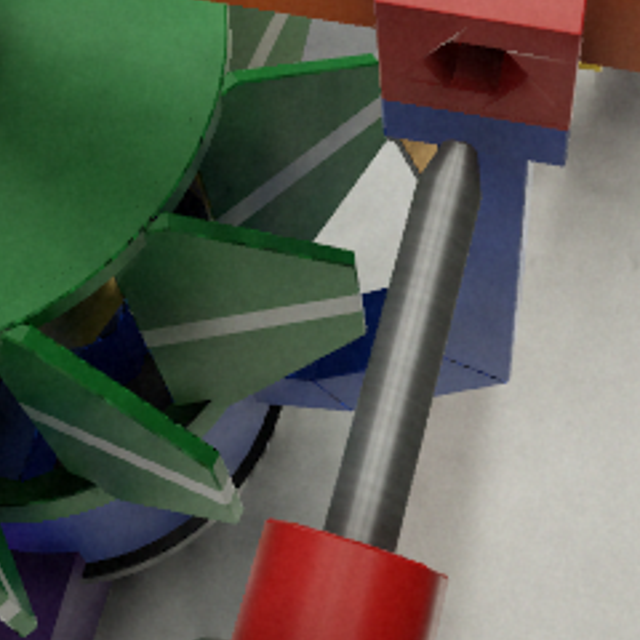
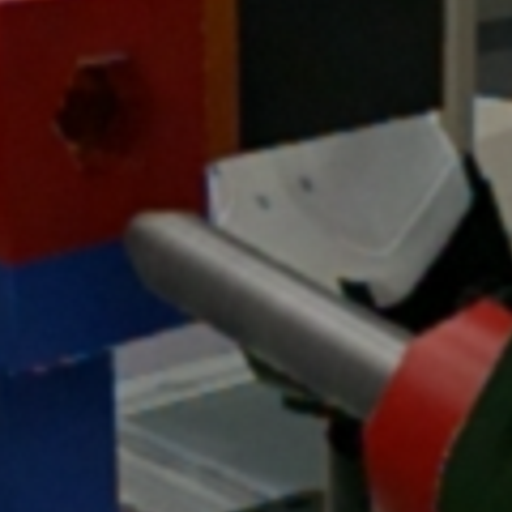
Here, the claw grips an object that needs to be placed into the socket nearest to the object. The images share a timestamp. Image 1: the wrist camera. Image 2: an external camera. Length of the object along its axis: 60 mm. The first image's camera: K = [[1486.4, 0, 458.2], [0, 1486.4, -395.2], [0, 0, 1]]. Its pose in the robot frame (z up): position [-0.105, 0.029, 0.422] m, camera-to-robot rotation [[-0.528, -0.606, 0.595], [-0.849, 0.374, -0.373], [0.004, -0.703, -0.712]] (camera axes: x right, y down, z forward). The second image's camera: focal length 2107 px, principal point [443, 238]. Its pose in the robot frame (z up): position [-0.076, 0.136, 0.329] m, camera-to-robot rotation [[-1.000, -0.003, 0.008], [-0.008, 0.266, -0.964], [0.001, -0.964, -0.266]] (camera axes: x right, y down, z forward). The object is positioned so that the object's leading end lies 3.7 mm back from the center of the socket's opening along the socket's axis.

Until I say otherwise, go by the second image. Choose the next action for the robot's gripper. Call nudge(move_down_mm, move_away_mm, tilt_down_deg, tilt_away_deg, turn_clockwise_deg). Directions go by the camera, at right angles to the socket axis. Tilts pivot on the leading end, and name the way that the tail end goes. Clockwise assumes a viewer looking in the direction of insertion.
nudge(-7.4, -2.3, -9, 1, 0)
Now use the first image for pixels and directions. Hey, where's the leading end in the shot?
[460, 145]
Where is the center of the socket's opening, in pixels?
[474, 68]
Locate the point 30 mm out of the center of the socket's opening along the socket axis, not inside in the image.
[406, 435]
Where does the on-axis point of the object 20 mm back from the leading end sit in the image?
[399, 382]
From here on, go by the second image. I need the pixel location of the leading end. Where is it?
[141, 233]
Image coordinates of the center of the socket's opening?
[109, 114]
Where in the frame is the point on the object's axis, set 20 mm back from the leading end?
[325, 341]
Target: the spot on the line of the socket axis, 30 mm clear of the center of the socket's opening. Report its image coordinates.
[426, 188]
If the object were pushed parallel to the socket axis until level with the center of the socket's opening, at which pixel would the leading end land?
[107, 224]
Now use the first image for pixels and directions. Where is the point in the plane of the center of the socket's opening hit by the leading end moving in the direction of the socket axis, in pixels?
[467, 107]
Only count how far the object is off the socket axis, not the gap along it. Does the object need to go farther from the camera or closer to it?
Closer to the camera, by 7.8 mm.
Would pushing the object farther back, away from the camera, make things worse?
Yes
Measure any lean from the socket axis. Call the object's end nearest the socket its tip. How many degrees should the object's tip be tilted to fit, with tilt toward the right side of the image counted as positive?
-4°
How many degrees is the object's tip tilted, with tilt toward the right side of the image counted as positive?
4°
